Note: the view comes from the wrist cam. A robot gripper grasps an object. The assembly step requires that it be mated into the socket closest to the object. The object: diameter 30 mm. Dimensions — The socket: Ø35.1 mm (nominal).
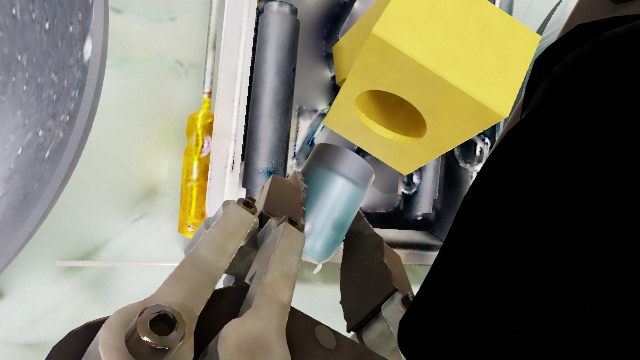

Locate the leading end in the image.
[344, 162]
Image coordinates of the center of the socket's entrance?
[389, 117]
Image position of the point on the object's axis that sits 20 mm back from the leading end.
[323, 200]
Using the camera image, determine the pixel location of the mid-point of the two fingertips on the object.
[323, 193]
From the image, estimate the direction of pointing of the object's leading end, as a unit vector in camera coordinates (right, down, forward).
[0.47, -0.83, 0.29]
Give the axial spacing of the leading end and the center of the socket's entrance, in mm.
27.4
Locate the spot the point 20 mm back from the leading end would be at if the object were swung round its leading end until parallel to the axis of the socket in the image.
[323, 199]
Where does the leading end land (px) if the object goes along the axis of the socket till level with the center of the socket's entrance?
[371, 115]
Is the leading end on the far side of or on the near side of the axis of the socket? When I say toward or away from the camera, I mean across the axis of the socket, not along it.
far side
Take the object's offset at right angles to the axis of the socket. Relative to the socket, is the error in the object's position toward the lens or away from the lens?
Away from the lens
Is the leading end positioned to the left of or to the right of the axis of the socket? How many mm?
7.6 mm left
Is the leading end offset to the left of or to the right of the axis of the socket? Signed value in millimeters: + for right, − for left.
-7.6
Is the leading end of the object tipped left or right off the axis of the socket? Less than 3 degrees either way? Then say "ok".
ok
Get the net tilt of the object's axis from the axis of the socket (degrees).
2
